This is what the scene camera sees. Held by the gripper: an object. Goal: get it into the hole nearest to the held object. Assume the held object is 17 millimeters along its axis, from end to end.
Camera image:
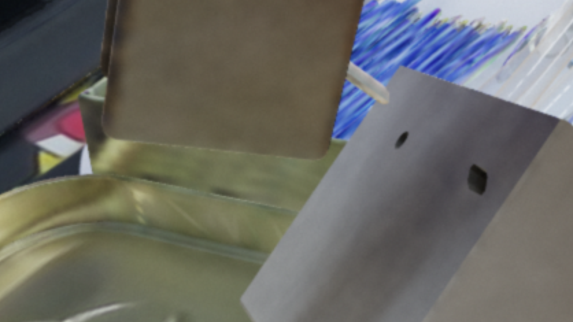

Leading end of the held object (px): (386, 97)
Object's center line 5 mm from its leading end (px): (354, 74)
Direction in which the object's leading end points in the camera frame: [0.78, 0.53, 0.32]
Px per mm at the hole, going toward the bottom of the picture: 7.9
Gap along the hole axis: 16 mm
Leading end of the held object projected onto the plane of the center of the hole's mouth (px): (485, 168)
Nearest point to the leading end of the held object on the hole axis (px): (377, 108)
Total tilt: 0.3 degrees
